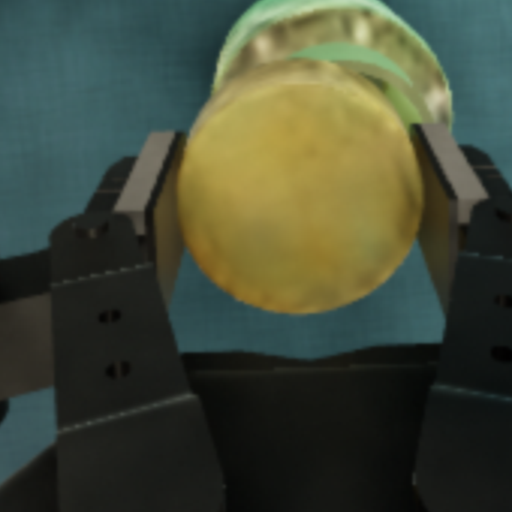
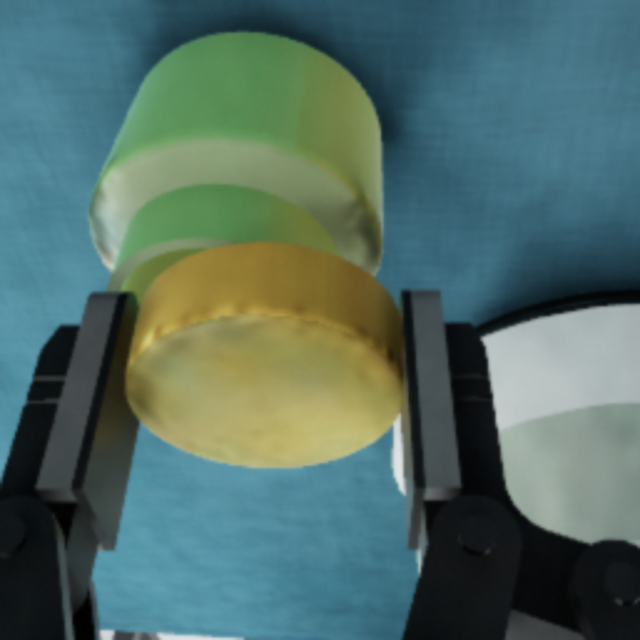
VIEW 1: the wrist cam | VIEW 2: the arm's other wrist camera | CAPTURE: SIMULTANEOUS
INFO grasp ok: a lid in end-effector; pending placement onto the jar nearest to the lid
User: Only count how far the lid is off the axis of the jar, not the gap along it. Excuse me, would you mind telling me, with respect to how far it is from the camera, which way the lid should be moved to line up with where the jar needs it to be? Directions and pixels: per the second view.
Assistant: Farther from the camera
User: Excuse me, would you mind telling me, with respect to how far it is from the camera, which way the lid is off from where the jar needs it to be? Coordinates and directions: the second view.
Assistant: Too near the camera
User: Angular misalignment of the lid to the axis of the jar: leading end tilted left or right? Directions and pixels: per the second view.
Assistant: left
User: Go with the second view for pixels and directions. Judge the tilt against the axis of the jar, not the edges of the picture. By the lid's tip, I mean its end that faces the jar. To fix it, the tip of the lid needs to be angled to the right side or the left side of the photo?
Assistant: It needs to be angled to the right side.
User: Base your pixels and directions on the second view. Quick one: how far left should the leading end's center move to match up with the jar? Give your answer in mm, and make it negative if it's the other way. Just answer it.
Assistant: 9.3
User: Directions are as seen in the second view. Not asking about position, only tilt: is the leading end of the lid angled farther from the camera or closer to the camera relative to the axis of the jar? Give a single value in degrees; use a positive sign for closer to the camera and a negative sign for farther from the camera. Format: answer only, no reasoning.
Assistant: -1
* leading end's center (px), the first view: (298, 167)
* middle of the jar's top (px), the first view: (342, 156)
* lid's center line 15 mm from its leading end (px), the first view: (299, 203)
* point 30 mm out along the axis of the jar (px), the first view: (365, 230)
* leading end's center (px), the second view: (271, 329)
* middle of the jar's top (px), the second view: (221, 315)
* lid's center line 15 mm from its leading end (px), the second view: (265, 402)
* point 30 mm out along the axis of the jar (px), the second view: (190, 466)
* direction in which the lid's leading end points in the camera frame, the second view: [0.00, -0.70, 0.71]
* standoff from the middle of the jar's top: 3.1 mm
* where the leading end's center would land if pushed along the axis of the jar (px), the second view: (273, 316)
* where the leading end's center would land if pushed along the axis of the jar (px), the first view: (297, 160)
